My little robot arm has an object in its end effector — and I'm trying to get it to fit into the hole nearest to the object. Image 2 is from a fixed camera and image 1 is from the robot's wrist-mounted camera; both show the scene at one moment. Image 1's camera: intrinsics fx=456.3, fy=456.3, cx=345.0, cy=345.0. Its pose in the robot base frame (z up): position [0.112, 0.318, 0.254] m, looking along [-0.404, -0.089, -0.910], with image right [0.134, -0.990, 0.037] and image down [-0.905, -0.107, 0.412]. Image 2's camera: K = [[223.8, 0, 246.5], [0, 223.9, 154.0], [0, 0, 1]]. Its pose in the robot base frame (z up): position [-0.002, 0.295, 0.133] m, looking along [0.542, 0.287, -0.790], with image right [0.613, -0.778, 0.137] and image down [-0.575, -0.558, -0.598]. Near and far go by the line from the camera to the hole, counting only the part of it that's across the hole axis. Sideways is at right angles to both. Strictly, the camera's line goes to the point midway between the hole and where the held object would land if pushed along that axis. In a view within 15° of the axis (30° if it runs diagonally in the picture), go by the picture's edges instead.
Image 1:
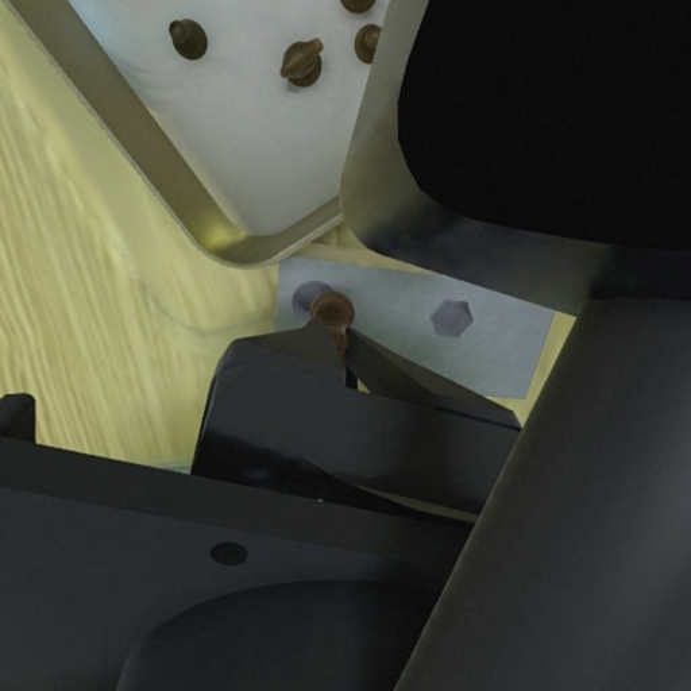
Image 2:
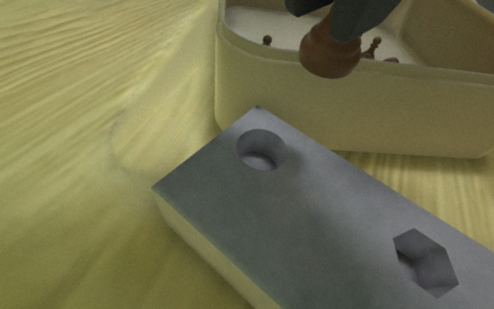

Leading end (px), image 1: (332, 310)
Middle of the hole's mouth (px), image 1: (314, 302)
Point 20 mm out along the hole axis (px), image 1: (313, 319)
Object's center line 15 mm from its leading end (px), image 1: (332, 332)
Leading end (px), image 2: (325, 59)
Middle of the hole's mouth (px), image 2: (262, 148)
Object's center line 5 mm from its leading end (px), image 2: (333, 42)
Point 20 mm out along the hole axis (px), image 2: (274, 107)
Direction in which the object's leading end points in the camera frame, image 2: [-0.06, 0.51, 0.86]
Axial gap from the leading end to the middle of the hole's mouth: 34.6 mm
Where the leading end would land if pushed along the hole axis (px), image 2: (289, 142)
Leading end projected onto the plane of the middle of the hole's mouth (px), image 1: (331, 282)
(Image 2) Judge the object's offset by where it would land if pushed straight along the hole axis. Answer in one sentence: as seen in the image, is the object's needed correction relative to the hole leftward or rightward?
Its needed correction is leftward.
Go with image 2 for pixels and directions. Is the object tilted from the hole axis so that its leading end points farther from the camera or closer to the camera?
Farther
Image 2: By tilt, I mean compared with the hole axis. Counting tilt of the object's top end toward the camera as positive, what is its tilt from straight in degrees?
7.7°
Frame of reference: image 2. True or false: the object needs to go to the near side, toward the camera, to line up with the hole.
True
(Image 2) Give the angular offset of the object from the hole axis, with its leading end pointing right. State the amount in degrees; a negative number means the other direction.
2.1
